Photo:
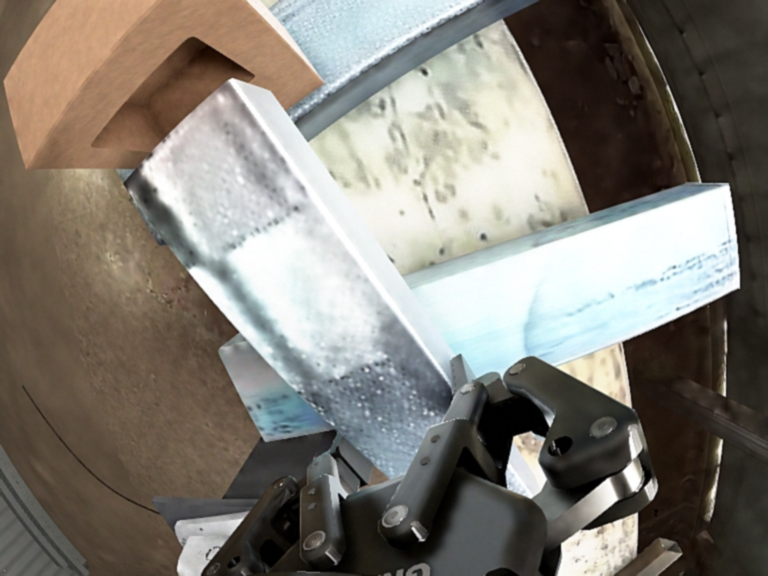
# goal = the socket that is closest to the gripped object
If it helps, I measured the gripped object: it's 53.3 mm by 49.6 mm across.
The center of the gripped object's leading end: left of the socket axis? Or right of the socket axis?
Right

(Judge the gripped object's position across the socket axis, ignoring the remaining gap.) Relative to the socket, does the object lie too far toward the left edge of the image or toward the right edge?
It lies too far toward the right edge.

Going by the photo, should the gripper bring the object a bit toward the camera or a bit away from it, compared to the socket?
A bit toward the camera, 3.0 mm.

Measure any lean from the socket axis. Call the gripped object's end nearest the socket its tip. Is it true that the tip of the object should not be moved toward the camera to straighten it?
Yes

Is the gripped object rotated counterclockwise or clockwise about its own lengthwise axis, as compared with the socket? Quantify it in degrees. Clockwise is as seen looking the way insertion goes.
1 degree clockwise

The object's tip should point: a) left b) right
b

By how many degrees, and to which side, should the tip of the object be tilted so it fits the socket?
5° to the right
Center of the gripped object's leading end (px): [200, 130]
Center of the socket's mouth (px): [176, 105]
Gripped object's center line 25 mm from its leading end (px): [237, 181]
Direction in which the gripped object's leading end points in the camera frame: [-0.55, -0.76, -0.36]
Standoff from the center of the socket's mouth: 14.5 mm
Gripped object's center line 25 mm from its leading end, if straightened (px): [231, 182]
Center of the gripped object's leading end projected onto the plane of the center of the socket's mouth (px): [185, 103]
